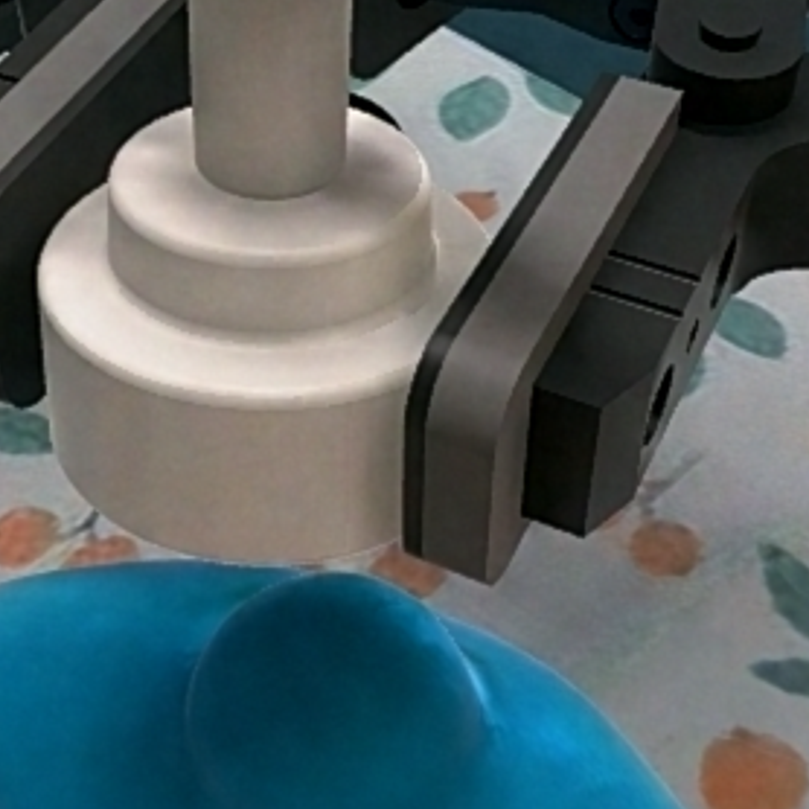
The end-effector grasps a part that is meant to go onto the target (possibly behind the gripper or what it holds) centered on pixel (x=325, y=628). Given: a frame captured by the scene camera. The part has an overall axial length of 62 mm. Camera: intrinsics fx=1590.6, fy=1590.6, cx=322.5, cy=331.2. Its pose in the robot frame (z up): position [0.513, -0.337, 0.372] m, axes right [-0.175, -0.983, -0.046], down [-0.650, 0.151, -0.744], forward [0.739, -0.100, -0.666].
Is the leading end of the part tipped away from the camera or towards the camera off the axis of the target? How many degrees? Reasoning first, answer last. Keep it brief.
Leading end at (270, 419)
30 mm back along its center line: (269, 95)
If it were straight, that would be at (242, 118)
The difference has a component of 22.8 px away from the camera
At about 7.83 px/mm, that's 22.8 / 7.83 = 2.9 mm
Its top leans asin(2.9 / 30) = 6° that way, so its leading end points towards the camera
Answer: 6° towards
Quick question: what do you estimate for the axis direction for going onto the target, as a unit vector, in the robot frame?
[0.00, 0.00, -1.00]
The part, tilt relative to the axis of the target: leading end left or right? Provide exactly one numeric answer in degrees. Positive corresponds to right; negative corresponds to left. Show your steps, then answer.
Leading end at (270, 419)
30 mm back along its center line: (269, 95)
If it were straight, that would be at (242, 118)
The difference has a component of 28.6 px right
At about 14.02 px/mm, that's 28.6 / 14.02 = 2.0 mm
Its top leans asin(2.0 / 30) = 4° that way, so its leading end points left
Answer: -4
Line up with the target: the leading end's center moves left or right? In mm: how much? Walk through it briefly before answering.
Leading end at (270, 419), target at (325, 628)
Gap along the axis ≈ 31.4 mm
Pushed straight on, it lands at (293, 649)
Its miss has a component of 33.8 px left
Scale that way ≈ 10.32 px/mm
Offset = 33.8 / 10.32 = 3.3 mm
Answer: 3.3 mm right
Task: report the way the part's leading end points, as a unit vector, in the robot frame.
[-0.09, 0.08, -0.99]
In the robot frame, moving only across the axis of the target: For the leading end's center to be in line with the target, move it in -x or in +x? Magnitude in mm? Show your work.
Move right ≈ 3.3 mm, along [-0.10, -0.99, 0.00]
Move away from the camera ≈ 2.2 mm, along [0.99, -0.10, 0.00]
x: 3.3 × -0.1 + 2.2 × 0.99 = 1.8 mm
Answer: 1.8 mm +x
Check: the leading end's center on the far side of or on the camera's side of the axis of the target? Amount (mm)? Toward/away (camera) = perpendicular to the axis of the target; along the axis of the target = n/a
2.2 mm to the camera's side
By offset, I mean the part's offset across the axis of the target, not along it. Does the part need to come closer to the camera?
No.
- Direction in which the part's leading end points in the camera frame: [-0.01, 0.81, 0.59]
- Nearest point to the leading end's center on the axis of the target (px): (308, 397)
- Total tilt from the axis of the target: 7°
